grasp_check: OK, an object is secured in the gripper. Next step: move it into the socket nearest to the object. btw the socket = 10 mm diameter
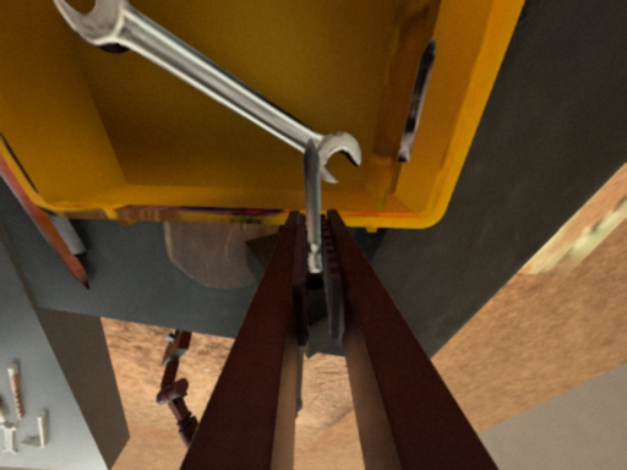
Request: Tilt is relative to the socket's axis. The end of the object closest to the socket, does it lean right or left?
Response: It leans right.
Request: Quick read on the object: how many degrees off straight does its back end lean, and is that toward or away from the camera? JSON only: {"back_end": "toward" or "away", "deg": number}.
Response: {"back_end": "away", "deg": 11}
